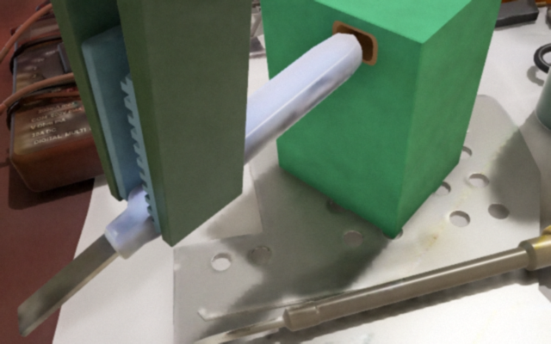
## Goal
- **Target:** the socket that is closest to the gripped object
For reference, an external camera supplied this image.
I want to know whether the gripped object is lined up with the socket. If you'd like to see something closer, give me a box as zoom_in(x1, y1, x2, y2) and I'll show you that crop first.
zoom_in(250, 0, 410, 160)
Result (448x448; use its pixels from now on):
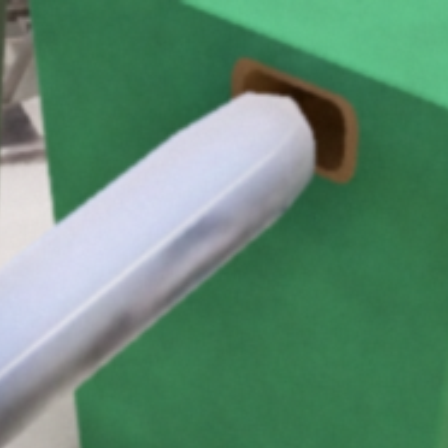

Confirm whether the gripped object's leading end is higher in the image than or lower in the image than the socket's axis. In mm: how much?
0 mm

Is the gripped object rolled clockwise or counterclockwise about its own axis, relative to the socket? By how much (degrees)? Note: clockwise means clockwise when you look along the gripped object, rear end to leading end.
Counterclockwise, 2°

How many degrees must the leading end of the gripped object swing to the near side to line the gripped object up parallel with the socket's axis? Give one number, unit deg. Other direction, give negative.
-2

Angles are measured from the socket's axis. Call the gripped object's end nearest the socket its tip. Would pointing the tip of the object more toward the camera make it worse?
Yes

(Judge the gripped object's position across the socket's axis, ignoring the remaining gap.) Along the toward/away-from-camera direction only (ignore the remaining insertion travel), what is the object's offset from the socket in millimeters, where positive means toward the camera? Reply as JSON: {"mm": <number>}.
{"mm": 1}

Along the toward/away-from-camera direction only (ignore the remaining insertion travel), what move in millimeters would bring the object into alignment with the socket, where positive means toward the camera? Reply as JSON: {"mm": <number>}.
{"mm": -1}

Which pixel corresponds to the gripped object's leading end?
[291, 120]

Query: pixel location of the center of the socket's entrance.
[292, 120]

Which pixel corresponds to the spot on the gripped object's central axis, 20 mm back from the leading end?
[175, 214]

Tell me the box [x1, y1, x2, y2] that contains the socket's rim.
[242, 69, 345, 171]

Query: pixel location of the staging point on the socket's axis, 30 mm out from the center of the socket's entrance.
[118, 261]

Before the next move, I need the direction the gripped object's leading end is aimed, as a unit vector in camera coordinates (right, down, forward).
[0.68, -0.60, 0.42]

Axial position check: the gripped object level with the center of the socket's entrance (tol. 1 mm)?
Yes

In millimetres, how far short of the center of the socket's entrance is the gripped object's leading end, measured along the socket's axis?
1 mm

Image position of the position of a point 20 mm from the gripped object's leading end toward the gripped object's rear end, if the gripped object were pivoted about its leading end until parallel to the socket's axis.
[177, 212]

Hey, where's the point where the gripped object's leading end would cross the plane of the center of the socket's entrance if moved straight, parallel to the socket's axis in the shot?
[295, 117]

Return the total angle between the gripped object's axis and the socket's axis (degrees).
2°
